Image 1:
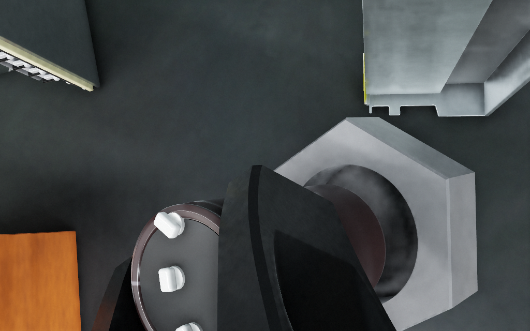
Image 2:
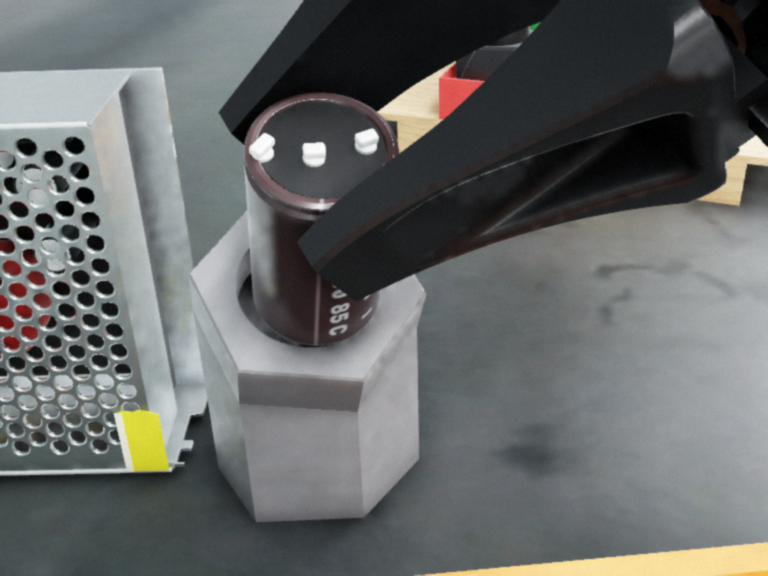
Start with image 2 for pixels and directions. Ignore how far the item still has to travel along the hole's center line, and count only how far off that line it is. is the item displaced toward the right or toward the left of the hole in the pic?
toward the right

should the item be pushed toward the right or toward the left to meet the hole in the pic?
toward the left

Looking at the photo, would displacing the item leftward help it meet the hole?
Yes

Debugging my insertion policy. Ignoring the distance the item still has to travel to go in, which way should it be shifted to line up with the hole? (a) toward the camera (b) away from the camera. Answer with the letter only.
b

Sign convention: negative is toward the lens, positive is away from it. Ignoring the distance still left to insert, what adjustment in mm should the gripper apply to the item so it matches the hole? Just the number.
3.7

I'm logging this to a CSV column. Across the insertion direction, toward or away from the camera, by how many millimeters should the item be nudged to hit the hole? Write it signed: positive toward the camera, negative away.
-3.7
